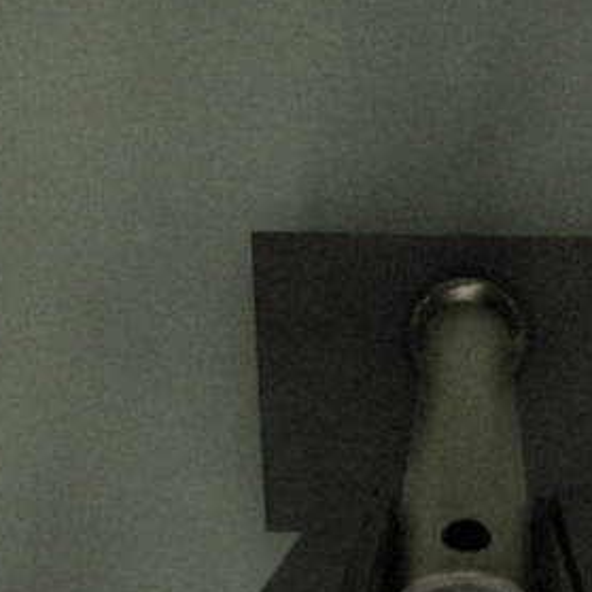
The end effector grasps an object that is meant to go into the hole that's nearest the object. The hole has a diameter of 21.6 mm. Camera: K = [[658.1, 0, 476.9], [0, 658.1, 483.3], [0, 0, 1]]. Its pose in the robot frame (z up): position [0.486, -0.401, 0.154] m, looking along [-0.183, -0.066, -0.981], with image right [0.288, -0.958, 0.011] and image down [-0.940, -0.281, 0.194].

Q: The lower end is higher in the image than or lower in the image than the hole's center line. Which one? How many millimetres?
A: 0.0 mm
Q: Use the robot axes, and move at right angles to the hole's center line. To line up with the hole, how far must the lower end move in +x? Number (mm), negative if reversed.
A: 0.1
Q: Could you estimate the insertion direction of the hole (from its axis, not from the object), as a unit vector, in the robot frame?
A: [0.00, 0.00, -1.00]
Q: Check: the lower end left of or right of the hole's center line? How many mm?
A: left, 0.2 mm
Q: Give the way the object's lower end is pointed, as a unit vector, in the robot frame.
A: [0.40, 0.12, -0.91]
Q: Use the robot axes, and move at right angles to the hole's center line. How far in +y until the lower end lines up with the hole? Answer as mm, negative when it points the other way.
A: -0.2
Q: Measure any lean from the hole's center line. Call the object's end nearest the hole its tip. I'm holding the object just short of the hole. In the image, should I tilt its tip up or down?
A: Down
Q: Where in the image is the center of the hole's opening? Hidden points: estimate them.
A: (468, 336)
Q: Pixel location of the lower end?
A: (467, 334)
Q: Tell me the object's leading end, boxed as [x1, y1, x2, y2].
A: [409, 276, 524, 385]
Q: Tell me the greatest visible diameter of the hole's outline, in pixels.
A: 120 px
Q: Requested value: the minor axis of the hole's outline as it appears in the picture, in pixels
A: 116 px
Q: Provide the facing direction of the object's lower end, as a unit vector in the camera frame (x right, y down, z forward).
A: [-0.01, -0.59, 0.81]
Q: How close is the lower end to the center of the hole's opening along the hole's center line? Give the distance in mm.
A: Unclear from nearly end-on: probably 6 to 20 mm. A side view would help.
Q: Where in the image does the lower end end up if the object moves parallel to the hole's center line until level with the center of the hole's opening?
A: (467, 336)
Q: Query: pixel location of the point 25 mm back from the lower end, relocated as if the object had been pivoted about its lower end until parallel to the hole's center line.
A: (466, 328)
